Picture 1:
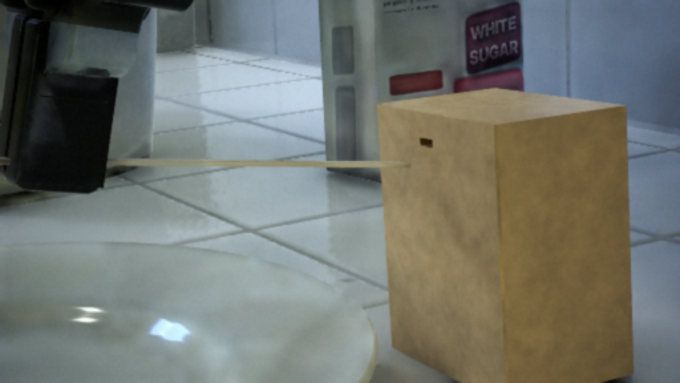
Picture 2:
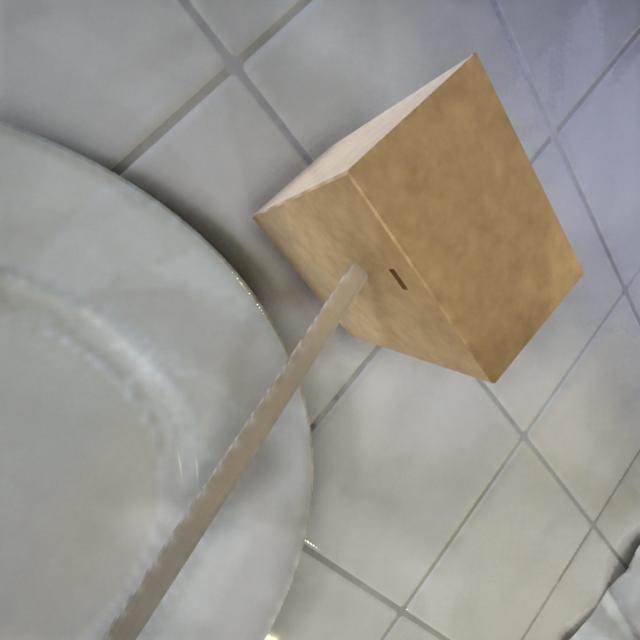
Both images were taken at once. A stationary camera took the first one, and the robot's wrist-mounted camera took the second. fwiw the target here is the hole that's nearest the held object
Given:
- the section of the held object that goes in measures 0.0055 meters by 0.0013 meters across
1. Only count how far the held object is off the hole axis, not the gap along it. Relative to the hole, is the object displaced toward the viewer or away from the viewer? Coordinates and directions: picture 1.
Away from the viewer
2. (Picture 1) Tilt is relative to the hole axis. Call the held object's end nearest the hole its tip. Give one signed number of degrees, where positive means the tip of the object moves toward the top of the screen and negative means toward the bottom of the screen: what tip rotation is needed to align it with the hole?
8
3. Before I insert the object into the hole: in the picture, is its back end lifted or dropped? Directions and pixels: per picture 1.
Lifted
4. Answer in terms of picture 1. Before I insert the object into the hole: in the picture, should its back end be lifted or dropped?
Dropped
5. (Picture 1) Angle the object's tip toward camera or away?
toward
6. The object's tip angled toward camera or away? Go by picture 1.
away
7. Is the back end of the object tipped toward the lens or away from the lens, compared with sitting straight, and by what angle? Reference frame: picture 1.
Toward the lens, 9°
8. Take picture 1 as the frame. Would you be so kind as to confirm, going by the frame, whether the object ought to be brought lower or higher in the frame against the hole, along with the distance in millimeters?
Higher, 5.0 mm
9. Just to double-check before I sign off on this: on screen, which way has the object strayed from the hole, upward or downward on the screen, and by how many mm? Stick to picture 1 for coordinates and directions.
Downward, 5.0 mm
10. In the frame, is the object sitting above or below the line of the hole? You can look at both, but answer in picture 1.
Below
